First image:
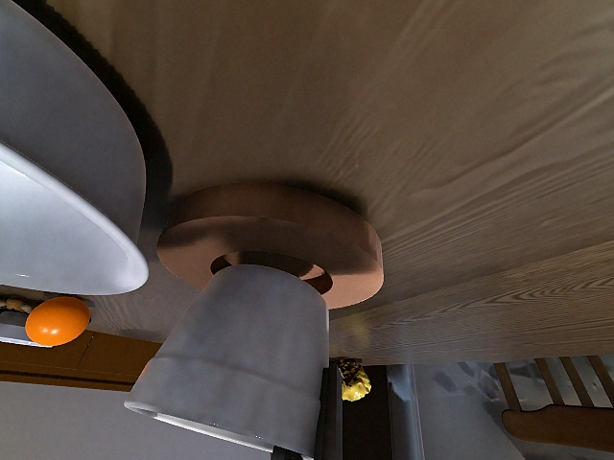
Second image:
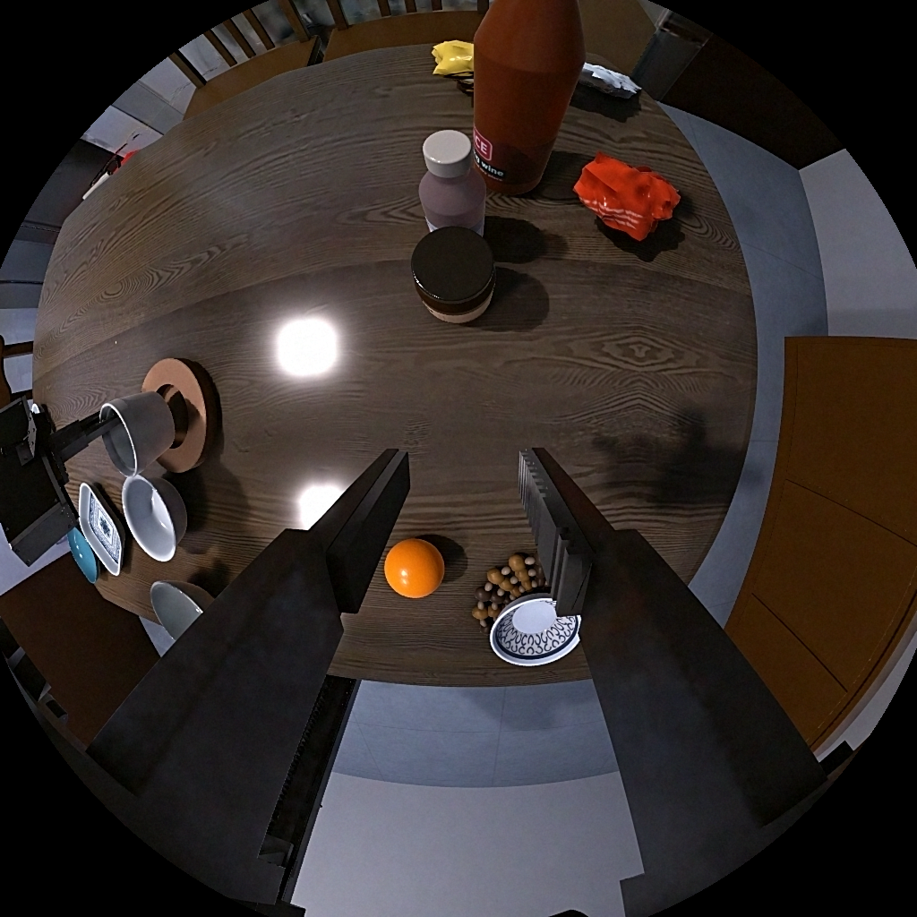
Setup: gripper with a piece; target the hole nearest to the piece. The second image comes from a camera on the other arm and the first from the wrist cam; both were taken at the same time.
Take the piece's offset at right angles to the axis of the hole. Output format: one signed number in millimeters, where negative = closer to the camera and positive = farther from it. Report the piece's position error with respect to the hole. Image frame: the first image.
-4

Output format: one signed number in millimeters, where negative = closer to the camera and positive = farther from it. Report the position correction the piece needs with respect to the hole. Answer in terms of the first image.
4

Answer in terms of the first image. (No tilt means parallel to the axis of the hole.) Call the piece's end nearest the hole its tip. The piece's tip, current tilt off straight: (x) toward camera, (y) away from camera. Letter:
y

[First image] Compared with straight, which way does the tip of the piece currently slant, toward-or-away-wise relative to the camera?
Away from the camera

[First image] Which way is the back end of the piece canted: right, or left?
It's canted left.

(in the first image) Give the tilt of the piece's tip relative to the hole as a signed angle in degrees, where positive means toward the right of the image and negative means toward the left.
+8°

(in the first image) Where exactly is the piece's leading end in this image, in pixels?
(270, 298)

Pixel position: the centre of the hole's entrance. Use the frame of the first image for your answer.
(272, 279)

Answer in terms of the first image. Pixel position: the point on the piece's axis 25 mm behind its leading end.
(256, 340)

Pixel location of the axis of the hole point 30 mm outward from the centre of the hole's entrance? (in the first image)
(263, 328)

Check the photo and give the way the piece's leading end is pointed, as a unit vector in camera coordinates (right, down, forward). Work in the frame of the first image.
[0.20, -0.71, 0.68]

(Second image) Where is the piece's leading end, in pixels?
(158, 419)

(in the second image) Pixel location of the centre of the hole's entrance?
(168, 416)

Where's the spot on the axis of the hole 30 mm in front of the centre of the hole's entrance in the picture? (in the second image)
(150, 420)

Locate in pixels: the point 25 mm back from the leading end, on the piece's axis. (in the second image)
(143, 427)

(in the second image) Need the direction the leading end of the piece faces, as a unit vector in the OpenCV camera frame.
[0.14, -0.43, 0.89]

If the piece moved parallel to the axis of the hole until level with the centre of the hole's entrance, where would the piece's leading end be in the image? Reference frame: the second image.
(166, 417)

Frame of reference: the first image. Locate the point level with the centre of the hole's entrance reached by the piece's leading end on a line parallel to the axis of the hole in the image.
(273, 277)

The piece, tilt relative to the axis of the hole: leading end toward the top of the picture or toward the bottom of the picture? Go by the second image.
up

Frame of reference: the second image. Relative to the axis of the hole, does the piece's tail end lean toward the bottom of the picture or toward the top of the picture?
down

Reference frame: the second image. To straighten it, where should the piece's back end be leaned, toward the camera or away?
It should be leaned toward the camera.

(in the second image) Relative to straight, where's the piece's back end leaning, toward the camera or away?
It's leaning away from the camera.
